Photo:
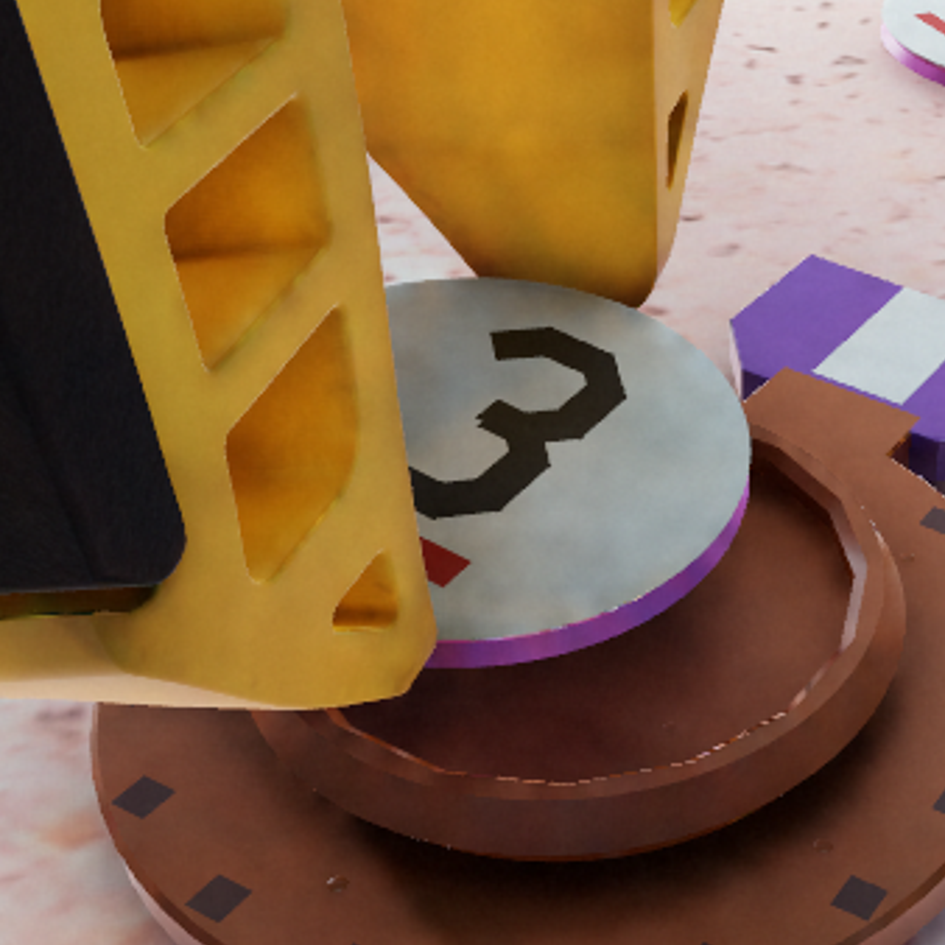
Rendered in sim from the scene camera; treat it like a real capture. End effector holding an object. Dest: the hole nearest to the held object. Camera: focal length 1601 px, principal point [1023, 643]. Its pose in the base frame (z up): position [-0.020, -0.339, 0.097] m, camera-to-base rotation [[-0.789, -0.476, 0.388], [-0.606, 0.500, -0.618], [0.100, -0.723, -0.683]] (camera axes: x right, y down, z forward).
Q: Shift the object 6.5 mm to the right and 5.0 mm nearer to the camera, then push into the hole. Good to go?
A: Not yet. Swing the object's top 2° to the left and 4° further from the camera, pivoting on its bottom. Then make that move, and slide it straight in.
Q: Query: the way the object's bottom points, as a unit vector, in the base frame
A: [0.08, -0.01, -1.00]
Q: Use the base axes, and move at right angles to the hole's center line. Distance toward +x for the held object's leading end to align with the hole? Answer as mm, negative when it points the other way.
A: -7.8
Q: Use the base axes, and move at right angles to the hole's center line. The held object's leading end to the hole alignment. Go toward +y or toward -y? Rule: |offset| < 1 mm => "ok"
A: -y
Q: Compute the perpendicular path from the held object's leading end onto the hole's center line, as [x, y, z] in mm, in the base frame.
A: [-7.8, -2.4, 0.0]
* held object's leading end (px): [478, 471]
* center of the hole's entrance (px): [582, 570]
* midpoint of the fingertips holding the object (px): [483, 462]
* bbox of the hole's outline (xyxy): [285, 409, 856, 775]
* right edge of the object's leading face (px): [745, 451]
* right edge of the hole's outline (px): [855, 538]
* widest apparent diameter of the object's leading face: 565 px
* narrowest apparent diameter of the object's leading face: 361 px
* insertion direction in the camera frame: [-0.10, 0.72, 0.68]
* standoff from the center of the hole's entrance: 6.7 mm
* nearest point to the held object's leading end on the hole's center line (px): [574, 502]
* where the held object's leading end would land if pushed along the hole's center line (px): [489, 539]
